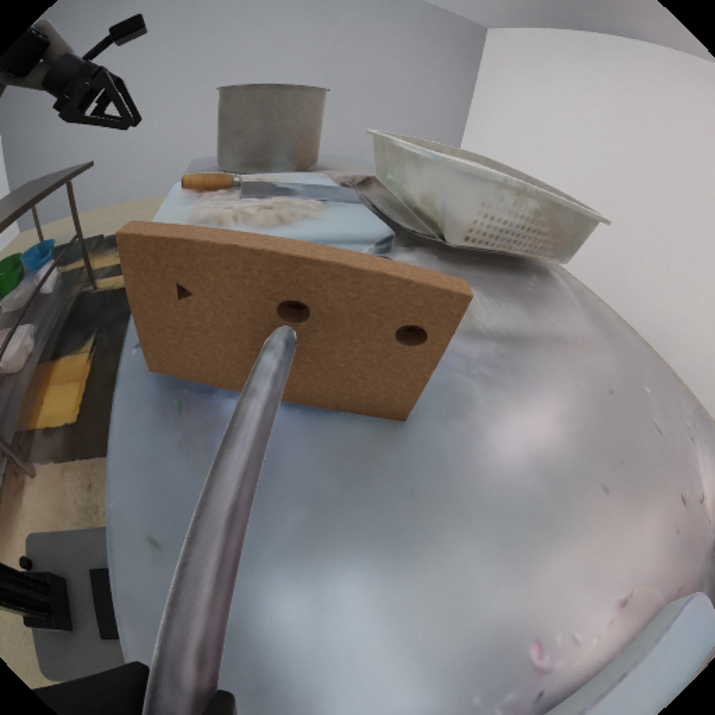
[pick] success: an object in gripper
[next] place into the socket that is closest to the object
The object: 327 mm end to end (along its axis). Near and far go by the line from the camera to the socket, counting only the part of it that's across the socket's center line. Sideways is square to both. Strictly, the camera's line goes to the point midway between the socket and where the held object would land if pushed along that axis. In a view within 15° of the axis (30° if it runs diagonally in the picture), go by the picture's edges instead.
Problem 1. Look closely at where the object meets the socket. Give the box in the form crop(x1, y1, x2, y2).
crop(200, 290, 350, 440)
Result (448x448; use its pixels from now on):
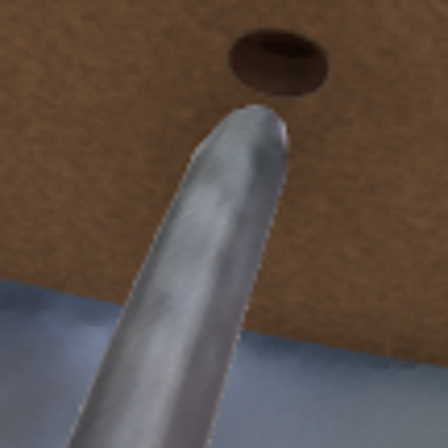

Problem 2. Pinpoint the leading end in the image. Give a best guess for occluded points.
[259, 116]

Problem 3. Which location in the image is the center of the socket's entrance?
[278, 65]

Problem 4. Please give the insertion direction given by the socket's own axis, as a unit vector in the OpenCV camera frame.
[0.04, -0.68, 0.73]

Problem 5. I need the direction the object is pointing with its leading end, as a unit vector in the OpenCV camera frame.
[0.03, -0.59, 0.81]

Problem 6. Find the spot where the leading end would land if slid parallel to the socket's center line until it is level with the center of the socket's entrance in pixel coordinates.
[276, 67]

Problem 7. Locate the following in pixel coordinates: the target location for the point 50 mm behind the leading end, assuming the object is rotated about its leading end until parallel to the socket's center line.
[184, 365]

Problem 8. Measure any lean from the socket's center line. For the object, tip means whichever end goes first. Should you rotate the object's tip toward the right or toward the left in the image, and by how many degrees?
Toward the left, 2°

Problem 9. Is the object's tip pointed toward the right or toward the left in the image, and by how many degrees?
Toward the right, 2°

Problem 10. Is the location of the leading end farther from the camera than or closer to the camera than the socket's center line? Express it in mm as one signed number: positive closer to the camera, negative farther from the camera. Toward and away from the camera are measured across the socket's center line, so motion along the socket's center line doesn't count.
-0.6

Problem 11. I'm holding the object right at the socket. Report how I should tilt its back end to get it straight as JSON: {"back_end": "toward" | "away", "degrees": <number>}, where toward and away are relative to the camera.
{"back_end": "away", "degrees": 7}
